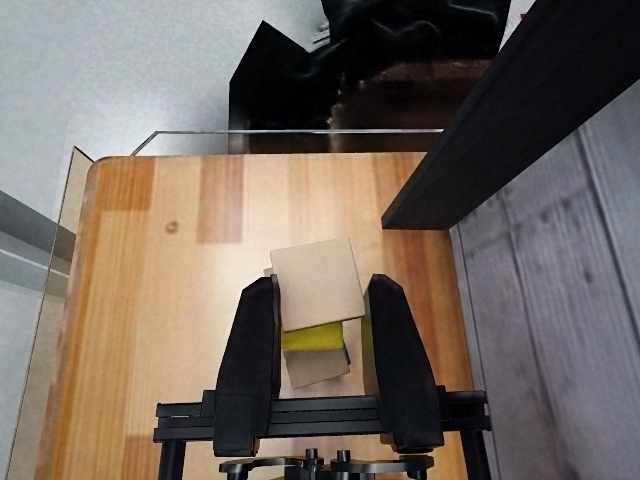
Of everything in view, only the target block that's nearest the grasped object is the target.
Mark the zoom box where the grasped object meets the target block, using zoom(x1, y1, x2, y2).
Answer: zoom(190, 210, 390, 410)
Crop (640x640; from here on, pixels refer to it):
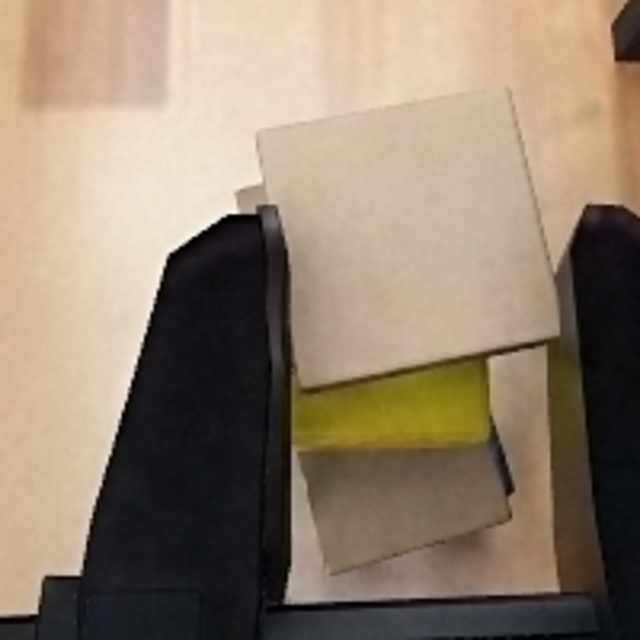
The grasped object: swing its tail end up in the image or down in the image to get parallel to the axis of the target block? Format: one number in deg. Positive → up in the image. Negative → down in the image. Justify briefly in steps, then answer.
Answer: Bottom at [402, 250]
10 mm back along its center line: [406, 236]
If it were straight, that would be at [406, 234]
The difference has a component of 2.3 px down in the image
At about 8.73 px/mm, that's 2.3 / 8.73 = 0.3 mm
Its tail end leans asin(0.3 / 10) = 2° that way, so its bottom points up in the image
So: 2
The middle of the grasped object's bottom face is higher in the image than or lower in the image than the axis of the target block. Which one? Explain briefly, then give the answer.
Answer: Bottom at [402, 250], target block at [375, 333]
Gap along the axis ≈ 13.7 mm
Pushed straight on, it lands at [397, 269]
Its miss has a component of 64.6 px up in the image
Scale that way ≈ 7.68 px/mm
Offset = 64.6 / 7.68 = 8.4 mm
So: Higher
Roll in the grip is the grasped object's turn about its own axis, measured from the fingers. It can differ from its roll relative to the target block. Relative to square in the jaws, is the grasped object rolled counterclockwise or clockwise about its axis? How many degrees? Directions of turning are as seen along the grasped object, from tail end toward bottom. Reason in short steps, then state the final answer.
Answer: Across its bottom, its midline runs from [281, 274] to [520, 227]
Square in the fingers, that would run from [279, 251] to [523, 249]
So it's rolled about 11° counterclockwise
So: Counterclockwise, 11°
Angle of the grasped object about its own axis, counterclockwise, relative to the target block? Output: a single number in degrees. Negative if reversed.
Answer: 11
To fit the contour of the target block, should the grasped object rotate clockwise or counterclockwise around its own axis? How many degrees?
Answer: Clockwise, 11°
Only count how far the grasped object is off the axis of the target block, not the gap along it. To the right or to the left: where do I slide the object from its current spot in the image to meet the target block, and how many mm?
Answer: To the left, 2.7 mm
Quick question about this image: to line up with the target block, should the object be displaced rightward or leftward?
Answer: It should be displaced leftward.
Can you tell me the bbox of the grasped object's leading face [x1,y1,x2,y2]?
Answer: [260, 114, 547, 396]
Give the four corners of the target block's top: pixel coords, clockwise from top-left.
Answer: [263, 229], [484, 227], [493, 442], [259, 447]
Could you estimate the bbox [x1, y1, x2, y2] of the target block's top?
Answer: [259, 227, 493, 447]
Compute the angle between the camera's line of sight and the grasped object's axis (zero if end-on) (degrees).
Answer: 9°
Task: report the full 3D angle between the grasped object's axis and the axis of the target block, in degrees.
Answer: 2°
